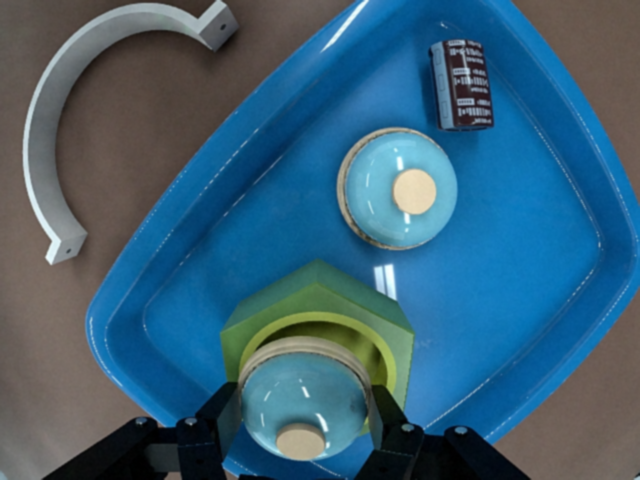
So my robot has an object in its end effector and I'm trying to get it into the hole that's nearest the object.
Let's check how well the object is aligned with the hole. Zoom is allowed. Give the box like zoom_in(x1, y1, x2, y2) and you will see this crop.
zoom_in(200, 200, 480, 480)
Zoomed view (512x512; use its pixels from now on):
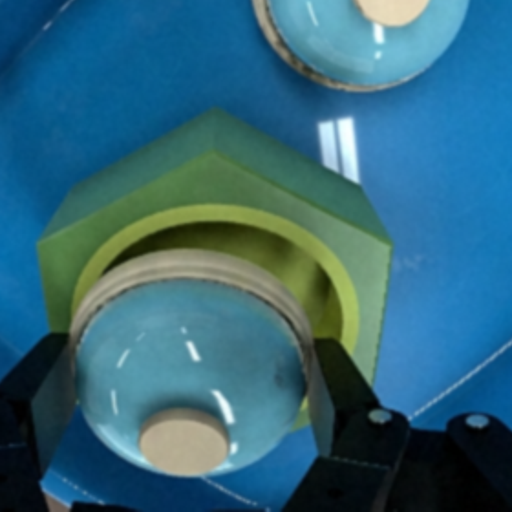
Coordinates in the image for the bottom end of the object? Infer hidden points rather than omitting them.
[192, 349]
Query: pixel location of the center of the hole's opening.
[214, 334]
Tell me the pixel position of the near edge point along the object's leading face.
[196, 246]
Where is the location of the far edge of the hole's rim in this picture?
[208, 423]
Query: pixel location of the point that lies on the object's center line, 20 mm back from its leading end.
[188, 396]
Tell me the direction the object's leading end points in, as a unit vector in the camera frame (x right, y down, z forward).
[0.01, -0.19, 0.98]
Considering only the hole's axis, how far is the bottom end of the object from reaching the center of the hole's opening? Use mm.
2 mm
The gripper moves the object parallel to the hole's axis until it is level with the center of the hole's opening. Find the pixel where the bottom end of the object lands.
[192, 345]
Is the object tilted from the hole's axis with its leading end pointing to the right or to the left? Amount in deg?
0°
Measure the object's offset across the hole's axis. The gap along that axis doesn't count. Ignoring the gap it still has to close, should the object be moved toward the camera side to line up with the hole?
Yes
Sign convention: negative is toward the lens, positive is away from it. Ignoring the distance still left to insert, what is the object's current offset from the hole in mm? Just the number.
5
